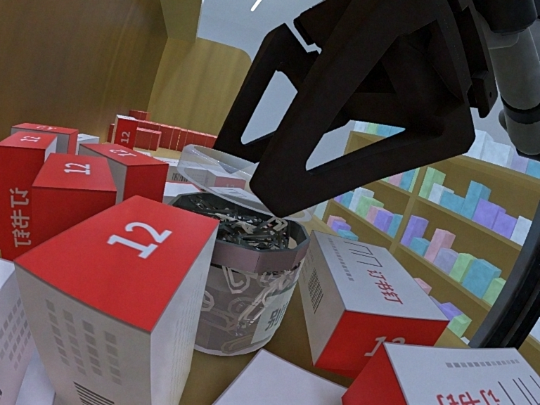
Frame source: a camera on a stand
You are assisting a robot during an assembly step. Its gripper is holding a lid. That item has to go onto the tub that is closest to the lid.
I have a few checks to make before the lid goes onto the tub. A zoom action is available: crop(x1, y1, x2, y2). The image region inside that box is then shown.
crop(120, 120, 350, 350)
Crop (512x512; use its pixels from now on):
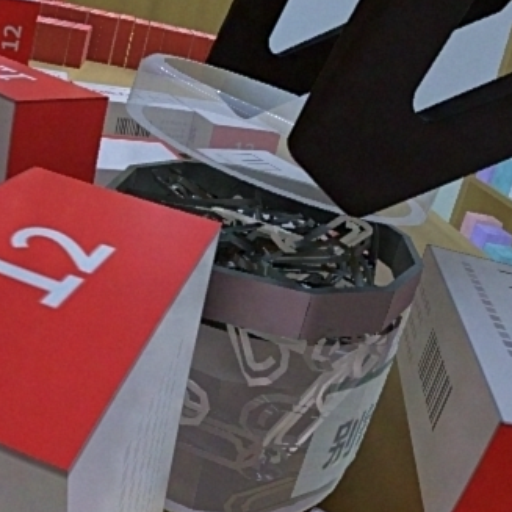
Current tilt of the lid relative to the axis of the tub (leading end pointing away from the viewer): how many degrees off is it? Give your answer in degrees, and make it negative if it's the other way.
-3
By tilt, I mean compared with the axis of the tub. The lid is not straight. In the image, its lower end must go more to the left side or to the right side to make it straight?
right
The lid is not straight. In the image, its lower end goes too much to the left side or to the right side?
left
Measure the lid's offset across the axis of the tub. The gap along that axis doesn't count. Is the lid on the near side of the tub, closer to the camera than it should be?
No
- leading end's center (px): x=278, y=154
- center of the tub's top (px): x=268, y=213
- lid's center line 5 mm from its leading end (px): x=289, y=128
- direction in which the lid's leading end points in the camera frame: [-0.37, 0.91, 0.18]
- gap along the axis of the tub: 5.7 mm
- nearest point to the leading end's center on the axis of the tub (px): x=277, y=178
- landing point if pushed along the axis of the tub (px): x=270, y=185
